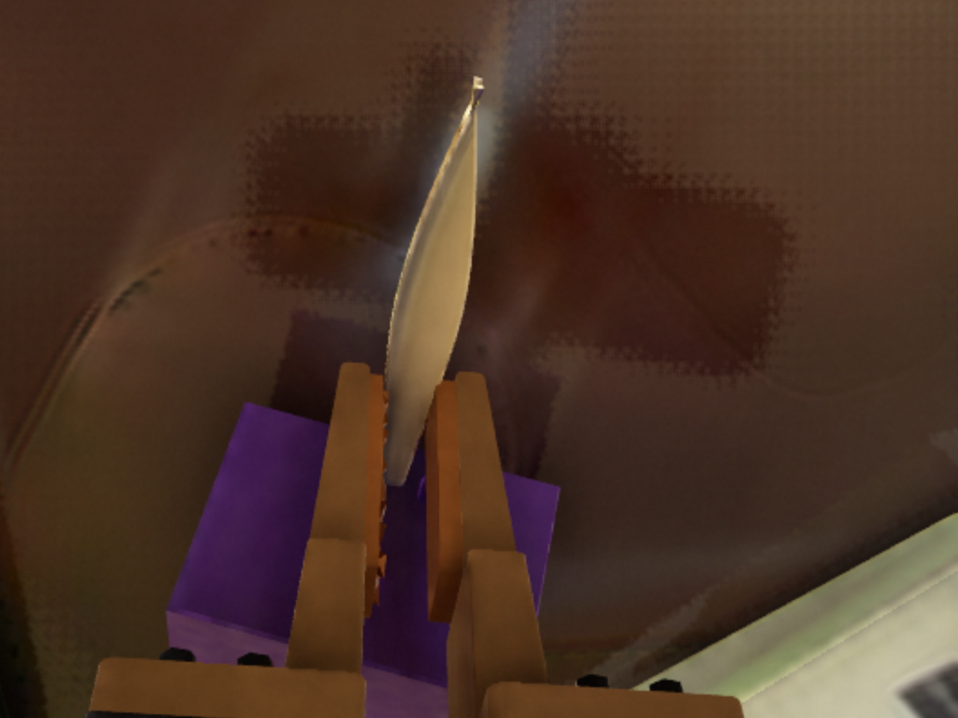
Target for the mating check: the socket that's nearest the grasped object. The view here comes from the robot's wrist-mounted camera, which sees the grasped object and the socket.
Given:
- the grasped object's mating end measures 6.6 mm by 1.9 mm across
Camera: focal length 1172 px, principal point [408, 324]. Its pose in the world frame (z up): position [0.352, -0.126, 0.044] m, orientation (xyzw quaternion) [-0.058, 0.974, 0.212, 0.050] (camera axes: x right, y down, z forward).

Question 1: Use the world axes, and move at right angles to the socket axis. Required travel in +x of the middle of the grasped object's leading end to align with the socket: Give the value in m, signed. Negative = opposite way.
-0.010
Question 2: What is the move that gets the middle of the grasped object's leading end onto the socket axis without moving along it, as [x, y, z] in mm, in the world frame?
[-9.6, 0.3, -1.6]
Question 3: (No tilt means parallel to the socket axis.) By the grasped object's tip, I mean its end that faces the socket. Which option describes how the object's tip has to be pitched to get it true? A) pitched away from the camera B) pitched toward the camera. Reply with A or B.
A
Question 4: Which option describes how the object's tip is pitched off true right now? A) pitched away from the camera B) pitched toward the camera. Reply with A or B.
B
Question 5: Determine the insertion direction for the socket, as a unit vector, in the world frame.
[0.11, 0.87, -0.48]
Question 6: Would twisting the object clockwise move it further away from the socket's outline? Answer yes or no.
No
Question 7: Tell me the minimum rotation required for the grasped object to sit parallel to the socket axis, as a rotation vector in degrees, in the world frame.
[-18, 2, -1]
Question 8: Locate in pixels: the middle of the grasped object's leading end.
[389, 481]
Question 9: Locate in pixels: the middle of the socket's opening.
[447, 495]
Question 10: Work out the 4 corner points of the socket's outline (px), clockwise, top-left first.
[422, 474], [479, 490], [473, 516], [415, 500]
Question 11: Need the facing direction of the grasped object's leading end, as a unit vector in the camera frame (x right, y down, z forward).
[-0.17, 0.80, 0.58]
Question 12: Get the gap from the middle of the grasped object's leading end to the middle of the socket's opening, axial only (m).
0.003
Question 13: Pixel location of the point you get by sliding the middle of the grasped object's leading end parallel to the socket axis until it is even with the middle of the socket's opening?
[387, 490]
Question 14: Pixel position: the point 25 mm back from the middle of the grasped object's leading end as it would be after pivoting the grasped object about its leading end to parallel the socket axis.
[410, 398]
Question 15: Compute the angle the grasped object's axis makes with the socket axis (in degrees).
18
